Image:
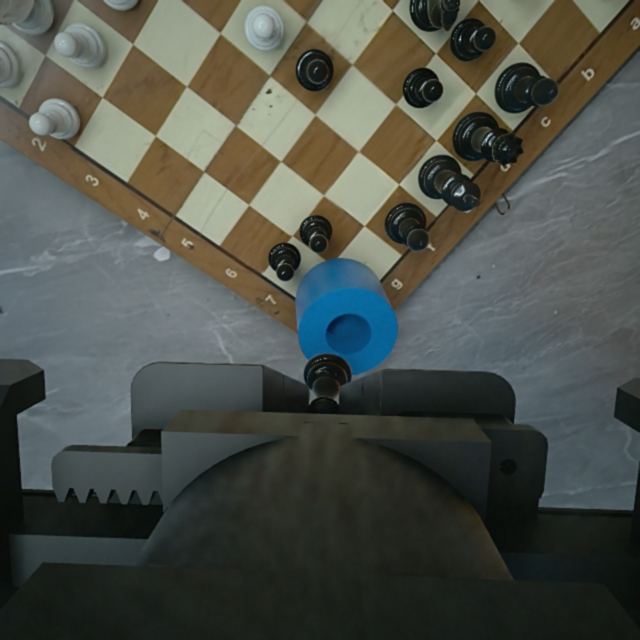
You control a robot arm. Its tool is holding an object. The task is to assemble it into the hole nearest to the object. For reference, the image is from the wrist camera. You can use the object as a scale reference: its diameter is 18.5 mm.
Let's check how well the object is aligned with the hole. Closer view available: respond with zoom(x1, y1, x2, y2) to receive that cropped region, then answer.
zoom(210, 230, 430, 450)
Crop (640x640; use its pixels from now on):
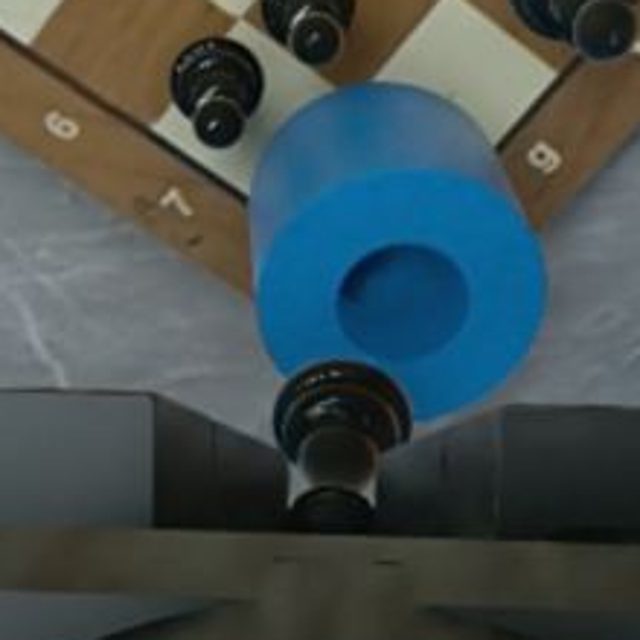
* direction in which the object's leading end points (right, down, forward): [0.07, -0.49, 0.87]
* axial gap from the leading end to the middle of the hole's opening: 0.042 m
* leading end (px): [343, 413]
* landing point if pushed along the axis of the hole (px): [319, 268]
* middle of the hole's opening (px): [402, 303]
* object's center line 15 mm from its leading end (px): [336, 484]
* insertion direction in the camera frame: [-0.07, -0.45, 0.89]
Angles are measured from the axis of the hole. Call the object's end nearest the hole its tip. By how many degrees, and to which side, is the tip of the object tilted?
9° to the right
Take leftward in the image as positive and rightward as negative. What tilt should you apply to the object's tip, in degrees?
9°
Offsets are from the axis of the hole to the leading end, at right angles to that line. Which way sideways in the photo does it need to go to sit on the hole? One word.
right
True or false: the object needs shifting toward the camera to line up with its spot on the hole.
False
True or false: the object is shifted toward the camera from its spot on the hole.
True
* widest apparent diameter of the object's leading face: 141 px
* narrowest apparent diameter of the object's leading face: 115 px
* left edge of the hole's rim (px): [336, 317]
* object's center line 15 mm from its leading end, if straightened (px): [353, 480]
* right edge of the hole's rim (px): [469, 289]
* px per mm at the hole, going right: 6.3
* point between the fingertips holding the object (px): [341, 493]
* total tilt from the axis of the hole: 9°
